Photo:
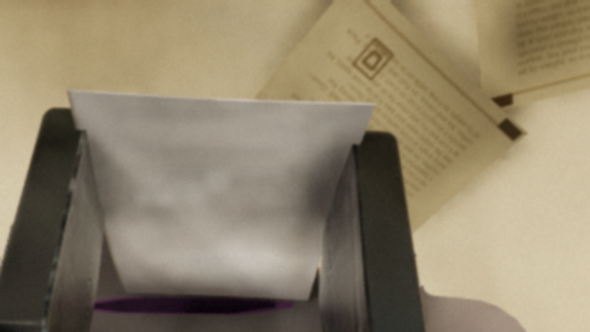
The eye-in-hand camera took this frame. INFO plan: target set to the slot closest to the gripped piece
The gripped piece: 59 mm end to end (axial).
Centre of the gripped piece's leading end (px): (216, 296)
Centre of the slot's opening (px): (181, 305)
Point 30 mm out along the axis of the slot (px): (170, 196)
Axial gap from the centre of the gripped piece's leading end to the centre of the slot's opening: 1.0 mm
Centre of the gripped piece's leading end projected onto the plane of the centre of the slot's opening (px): (216, 299)
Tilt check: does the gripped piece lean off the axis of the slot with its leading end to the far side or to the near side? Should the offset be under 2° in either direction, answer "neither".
Far side
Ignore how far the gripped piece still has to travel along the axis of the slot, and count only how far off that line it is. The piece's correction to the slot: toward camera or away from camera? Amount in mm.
Toward camera, 1.0 mm.
